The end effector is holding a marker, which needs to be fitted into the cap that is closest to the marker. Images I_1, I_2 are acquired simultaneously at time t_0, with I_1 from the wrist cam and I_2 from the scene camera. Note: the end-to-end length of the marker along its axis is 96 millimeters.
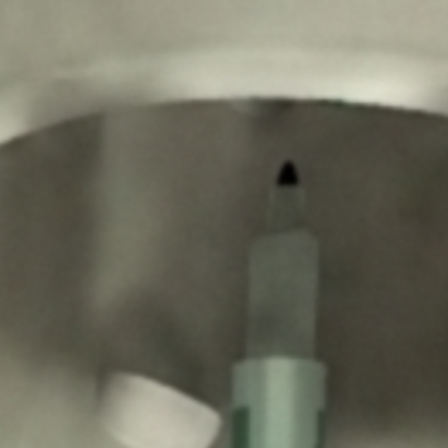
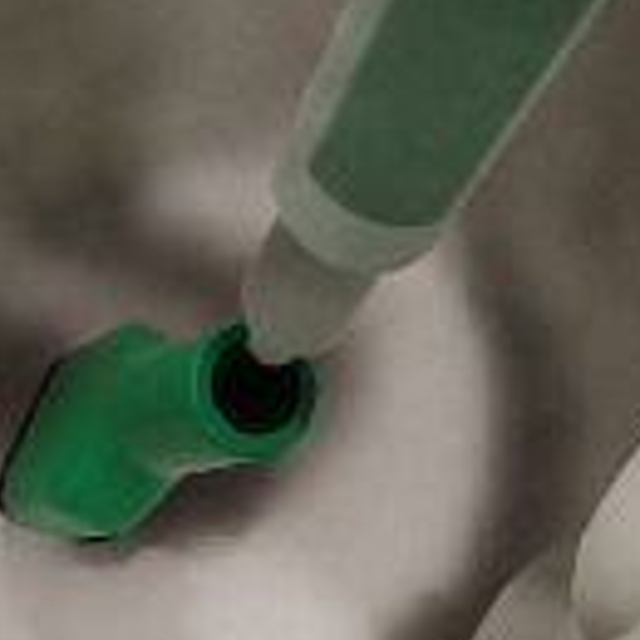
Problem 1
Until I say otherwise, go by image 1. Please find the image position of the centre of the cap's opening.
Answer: (310,94)
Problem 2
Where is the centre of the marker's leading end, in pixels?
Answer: (288,161)
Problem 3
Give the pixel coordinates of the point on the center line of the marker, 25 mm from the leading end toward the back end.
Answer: (278,400)
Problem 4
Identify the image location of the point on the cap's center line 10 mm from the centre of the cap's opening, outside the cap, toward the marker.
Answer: (284,192)
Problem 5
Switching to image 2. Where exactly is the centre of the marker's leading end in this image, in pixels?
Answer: (260,362)
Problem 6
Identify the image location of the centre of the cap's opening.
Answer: (256,385)
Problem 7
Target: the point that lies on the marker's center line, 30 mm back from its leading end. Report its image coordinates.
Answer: (411,104)
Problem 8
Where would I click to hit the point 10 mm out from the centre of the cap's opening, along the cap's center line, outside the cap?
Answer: (319,366)
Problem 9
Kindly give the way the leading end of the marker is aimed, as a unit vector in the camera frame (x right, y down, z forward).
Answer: [-0.26, 0.52, 0.82]
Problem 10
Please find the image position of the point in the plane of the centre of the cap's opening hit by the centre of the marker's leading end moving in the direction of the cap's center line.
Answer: (219,377)
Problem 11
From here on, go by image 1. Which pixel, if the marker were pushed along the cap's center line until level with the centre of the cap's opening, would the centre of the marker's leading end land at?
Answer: (307,90)
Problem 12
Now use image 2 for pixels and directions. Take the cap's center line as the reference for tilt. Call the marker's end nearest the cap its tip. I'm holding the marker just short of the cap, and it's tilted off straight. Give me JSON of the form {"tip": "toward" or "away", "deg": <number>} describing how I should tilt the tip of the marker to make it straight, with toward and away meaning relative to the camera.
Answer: {"tip": "toward", "deg": 3}
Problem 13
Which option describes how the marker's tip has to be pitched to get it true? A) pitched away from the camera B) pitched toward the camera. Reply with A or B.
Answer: B
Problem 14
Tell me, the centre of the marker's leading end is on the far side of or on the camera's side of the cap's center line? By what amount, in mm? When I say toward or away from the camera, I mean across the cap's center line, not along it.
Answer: camera's side, 3 mm
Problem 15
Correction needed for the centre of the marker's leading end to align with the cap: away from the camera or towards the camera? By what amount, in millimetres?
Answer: away, 3 mm
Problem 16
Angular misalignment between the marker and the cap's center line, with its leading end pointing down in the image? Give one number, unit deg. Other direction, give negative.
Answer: 19
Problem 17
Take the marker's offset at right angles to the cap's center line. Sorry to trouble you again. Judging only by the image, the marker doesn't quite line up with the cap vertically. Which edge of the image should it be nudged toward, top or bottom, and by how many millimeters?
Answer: Bottom, 1 mm
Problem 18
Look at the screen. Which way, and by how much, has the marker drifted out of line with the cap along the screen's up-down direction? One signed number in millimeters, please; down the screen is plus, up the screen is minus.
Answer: -1 mm
